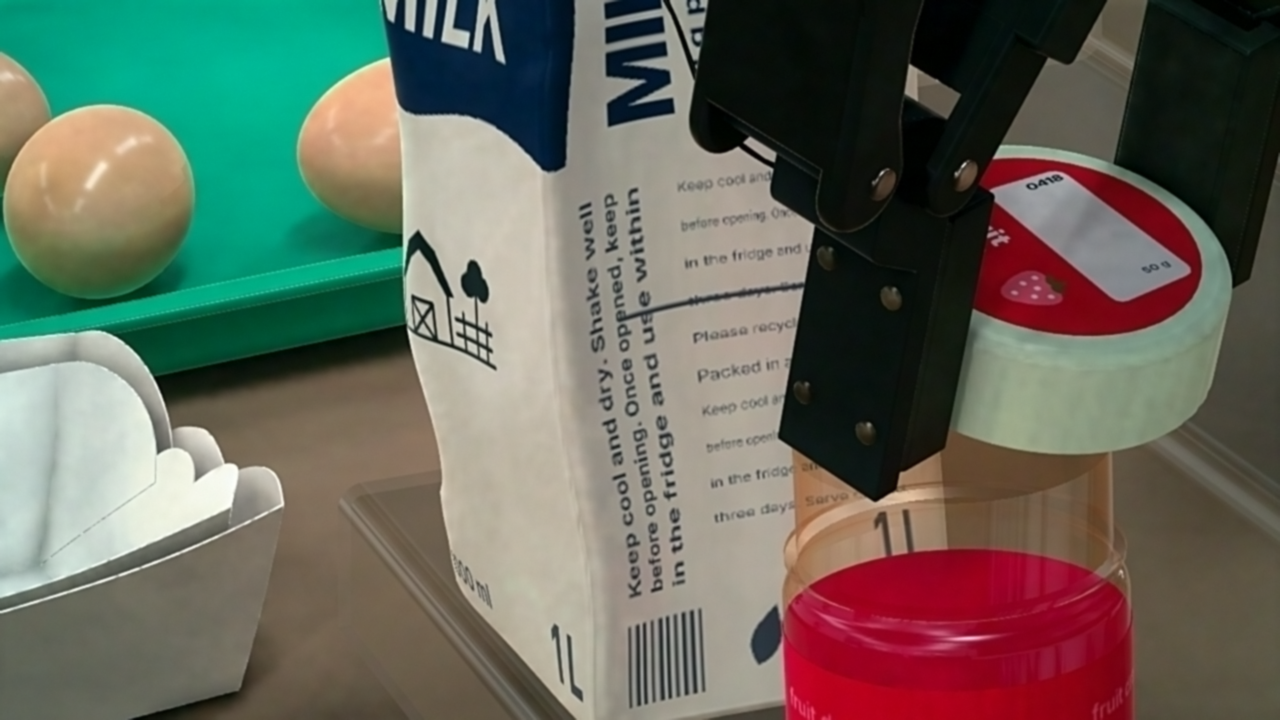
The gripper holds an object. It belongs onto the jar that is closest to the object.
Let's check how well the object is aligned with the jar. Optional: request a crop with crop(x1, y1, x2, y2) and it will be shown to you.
crop(590, 0, 1280, 690)
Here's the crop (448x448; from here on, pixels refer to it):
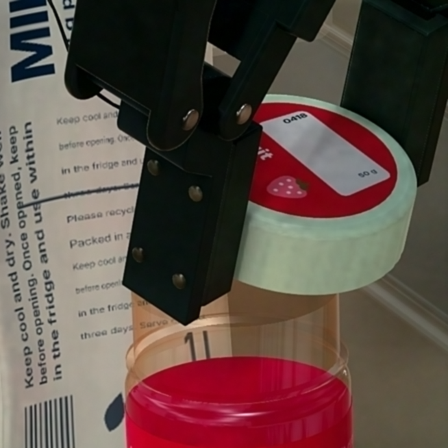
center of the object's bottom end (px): [285, 221]
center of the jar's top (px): [234, 286]
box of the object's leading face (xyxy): [166, 151, 403, 296]
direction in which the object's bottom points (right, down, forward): [-0.13, 0.80, 0.59]
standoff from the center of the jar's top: 10.9 mm
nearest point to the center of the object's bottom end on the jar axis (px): [232, 241]
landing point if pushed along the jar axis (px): [287, 265]

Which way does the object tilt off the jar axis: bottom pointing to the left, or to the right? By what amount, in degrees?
left, 11°

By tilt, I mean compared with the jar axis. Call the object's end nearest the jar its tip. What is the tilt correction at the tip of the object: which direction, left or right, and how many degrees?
Right, 11°

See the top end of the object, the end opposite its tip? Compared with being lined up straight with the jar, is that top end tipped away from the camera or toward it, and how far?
Toward the camera, 15 degrees.

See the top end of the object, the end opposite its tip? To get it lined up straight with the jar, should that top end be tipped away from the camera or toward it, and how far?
Away from the camera, 15 degrees.

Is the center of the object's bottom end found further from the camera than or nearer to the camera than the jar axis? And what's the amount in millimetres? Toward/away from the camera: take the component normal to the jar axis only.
further, 11.2 mm

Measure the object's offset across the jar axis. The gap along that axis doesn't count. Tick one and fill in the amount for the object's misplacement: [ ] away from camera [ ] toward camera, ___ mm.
Away from camera, 11.2 mm
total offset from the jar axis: 16.6 mm
